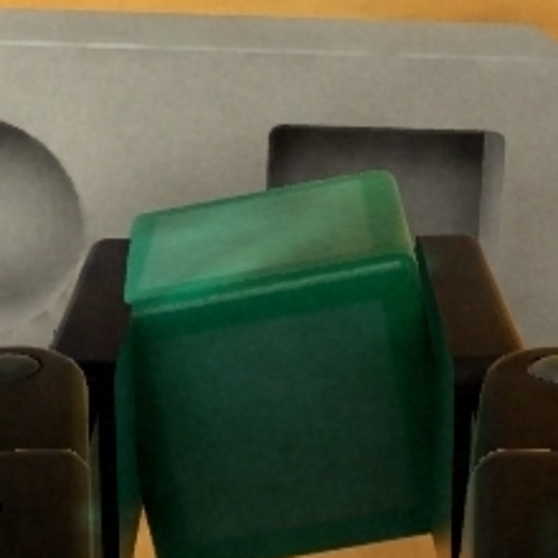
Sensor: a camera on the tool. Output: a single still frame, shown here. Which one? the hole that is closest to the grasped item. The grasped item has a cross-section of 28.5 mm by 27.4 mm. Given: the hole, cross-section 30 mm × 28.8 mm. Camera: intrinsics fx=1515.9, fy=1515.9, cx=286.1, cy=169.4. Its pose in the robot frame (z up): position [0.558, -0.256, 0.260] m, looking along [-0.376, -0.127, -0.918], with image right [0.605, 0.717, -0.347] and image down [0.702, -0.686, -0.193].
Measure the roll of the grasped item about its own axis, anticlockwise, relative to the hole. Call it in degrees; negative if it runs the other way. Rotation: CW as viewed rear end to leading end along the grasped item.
12.9
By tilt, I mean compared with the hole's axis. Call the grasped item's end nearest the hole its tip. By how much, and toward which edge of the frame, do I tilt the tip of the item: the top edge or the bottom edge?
3.8° toward the bottom edge
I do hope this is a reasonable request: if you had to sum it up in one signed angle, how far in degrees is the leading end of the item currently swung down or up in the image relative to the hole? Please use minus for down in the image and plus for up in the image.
+3.8°
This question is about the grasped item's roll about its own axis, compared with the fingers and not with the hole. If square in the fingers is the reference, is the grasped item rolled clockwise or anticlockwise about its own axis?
Anticlockwise
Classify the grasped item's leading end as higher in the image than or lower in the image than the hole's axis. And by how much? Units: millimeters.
Higher, 0.1 mm
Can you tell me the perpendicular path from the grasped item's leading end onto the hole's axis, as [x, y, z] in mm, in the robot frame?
[7.9, 9.4, -4.8]
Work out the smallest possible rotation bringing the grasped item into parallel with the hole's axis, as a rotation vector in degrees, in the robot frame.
[-3, -2, 2]
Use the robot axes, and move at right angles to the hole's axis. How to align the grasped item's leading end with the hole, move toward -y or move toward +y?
+y
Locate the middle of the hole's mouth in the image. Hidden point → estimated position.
(382, 238)
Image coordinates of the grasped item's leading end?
(283, 308)
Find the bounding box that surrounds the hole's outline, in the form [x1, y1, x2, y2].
[261, 124, 506, 349]
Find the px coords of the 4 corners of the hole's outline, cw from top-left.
(268, 124), (506, 131), (492, 349), (261, 343)
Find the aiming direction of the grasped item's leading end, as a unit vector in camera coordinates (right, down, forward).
[0.00, -0.27, 0.96]
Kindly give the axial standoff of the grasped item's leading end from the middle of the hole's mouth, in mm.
30.4 mm
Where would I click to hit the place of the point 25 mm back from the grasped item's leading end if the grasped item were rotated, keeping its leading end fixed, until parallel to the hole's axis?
(289, 388)
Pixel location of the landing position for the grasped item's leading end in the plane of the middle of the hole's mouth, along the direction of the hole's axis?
(279, 238)
